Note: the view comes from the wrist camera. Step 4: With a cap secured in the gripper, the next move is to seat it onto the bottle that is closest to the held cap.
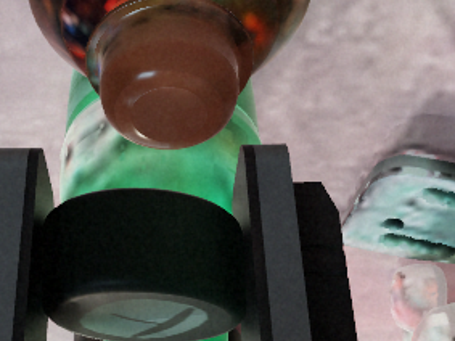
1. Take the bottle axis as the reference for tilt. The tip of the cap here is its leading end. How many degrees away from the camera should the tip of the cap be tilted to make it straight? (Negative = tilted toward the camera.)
16°

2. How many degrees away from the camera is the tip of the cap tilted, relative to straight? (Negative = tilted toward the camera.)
-16°

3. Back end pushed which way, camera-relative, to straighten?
Toward the camera.

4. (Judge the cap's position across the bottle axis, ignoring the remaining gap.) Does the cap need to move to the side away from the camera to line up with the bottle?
Yes

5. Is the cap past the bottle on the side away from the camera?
No

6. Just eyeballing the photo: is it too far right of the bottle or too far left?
It's too far left.

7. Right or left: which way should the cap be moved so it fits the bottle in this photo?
right

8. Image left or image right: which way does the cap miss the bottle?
Image left
